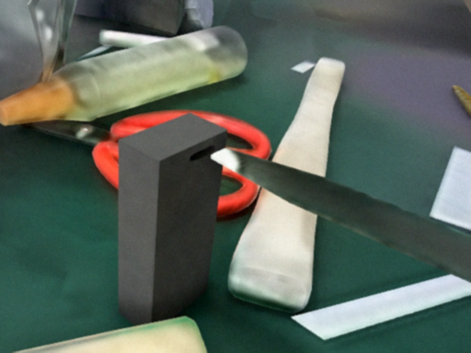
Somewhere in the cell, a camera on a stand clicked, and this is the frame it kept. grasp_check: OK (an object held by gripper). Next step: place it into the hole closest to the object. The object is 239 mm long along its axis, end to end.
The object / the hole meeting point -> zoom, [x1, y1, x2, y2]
[160, 70, 310, 220]
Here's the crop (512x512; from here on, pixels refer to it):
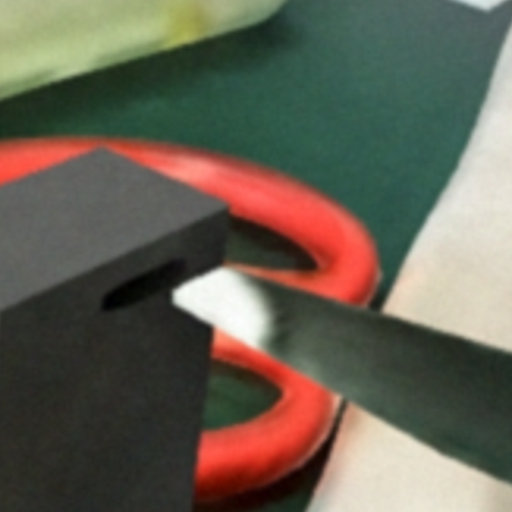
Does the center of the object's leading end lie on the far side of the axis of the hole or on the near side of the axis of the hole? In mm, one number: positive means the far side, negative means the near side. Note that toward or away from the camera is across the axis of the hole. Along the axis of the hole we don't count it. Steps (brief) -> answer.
Leading end at (199, 283), hole at (144, 286)
Gap along the axis ≈ 2.7 mm
Pushed straight in, it lands at (178, 273)
Its miss has a component of 24.3 px to the far side
Scale that way ≈ 5.56 px/mm
Offset = 24.3 / 5.56 = 4.4 mm
Answer: 4.4
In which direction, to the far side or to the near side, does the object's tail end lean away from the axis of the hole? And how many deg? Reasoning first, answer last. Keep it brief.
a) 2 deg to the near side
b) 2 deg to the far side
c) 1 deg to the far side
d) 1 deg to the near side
If it were straight, the object would be seen about 59° from end-on
It's seen about 57° from end-on
Its tail end leans 59 - 57 = 2° to the near side, so its leading end points to the far side
Answer: a
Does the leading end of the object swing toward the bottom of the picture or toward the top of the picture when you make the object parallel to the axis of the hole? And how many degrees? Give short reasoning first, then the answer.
Leading end at (199, 283)
20 mm back along its center line: (372, 356)
If it were straight, that would be at (370, 366)
The difference has a component of 9.3 px toward the top of the picture
At about 11.09 px/mm, that's 9.3 / 11.09 = 0.8 mm
Its tail end leans asin(0.8 / 20) = 2° that way, so its leading end points toward the bottom of the picture
Answer: Up, 2 deg
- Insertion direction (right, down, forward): [-0.79, -0.40, 0.47]
